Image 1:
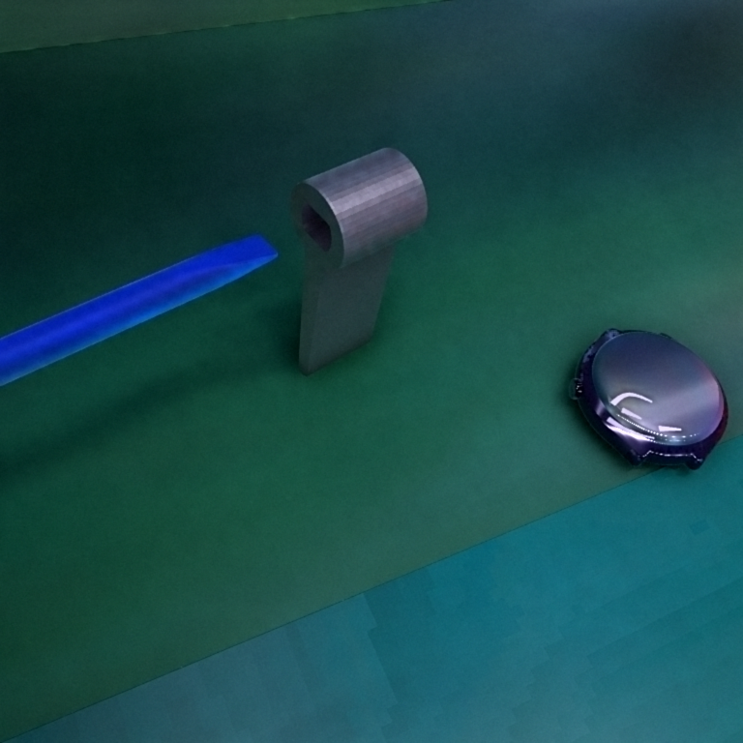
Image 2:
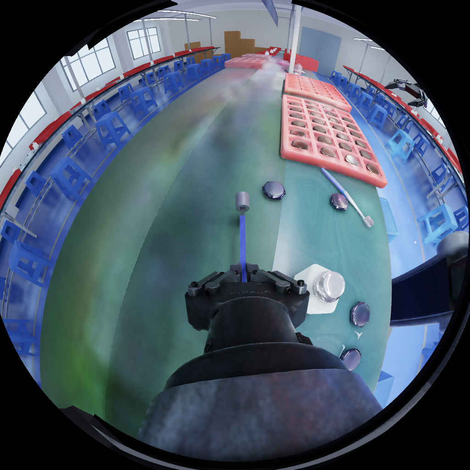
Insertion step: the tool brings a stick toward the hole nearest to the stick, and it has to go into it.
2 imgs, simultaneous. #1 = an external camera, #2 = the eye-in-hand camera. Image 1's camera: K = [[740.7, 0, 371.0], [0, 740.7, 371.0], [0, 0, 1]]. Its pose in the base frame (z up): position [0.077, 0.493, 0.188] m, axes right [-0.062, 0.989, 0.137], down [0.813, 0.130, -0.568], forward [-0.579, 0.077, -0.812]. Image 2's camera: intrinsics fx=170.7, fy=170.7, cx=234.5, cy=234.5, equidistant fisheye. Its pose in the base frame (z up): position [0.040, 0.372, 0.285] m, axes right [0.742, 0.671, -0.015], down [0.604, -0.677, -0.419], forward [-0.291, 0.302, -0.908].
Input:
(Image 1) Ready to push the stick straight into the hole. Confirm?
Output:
Yes. It's lined up and straight, so slide it straight in.
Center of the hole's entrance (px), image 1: [316, 227]
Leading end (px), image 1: [268, 244]
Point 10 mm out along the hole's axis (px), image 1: [281, 242]
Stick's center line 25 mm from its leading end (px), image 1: [172, 287]
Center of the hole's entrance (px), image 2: [242, 208]
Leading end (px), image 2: [242, 215]
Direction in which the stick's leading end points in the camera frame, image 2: [0.00, -0.91, 0.42]
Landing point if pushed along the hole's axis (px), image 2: [242, 208]
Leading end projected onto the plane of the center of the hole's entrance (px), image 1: [314, 224]
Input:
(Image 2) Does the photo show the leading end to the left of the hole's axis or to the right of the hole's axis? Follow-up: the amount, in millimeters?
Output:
Left, 1 mm
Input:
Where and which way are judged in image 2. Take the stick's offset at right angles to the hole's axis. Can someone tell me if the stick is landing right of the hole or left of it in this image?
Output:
It's landing left of it.
